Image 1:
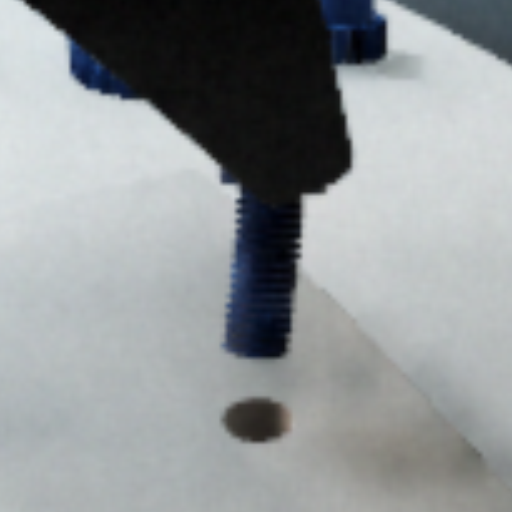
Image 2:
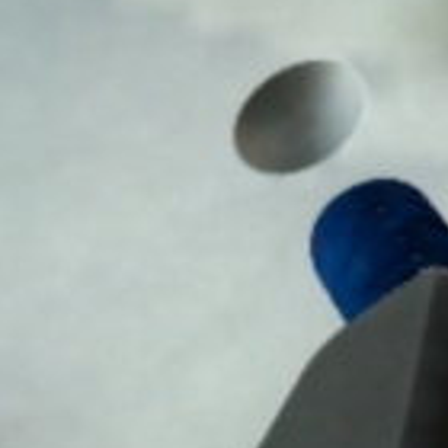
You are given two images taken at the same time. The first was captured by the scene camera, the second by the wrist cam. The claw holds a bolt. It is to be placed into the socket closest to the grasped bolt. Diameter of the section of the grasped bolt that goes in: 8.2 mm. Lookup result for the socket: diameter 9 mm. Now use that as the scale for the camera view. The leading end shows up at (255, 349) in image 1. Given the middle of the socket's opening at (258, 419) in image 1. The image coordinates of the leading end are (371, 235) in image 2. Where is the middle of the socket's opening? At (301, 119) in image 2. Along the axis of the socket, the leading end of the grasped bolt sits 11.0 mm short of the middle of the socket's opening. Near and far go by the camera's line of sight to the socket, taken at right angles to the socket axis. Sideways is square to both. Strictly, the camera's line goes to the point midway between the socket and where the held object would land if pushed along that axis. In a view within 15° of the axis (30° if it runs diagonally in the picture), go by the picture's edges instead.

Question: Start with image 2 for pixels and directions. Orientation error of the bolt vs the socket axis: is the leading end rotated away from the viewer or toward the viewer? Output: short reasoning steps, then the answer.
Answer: Leading end at (371, 235)
10 mm back along its center line: (420, 310)
If it were straight, that would be at (443, 347)
The difference has a component of 35.5 px toward the viewer
At about 10.45 px/mm, that's 35.5 / 10.45 = 3.4 mm
Its rear end leans asin(3.4 / 10) = 20° that way, so its leading end points away from the viewer
=> away
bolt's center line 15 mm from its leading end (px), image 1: (268, 231)
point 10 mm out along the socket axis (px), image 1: (258, 355)
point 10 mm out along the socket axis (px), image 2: (366, 219)
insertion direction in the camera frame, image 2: [-0.41, -0.66, 0.63]
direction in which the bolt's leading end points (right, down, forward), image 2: [-0.27, -0.44, 0.86]
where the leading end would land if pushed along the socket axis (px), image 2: (300, 124)
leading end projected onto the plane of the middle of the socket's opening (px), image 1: (255, 420)

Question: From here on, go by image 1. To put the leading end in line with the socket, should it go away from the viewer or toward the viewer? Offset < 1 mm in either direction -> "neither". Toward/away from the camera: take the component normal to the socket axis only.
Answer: neither
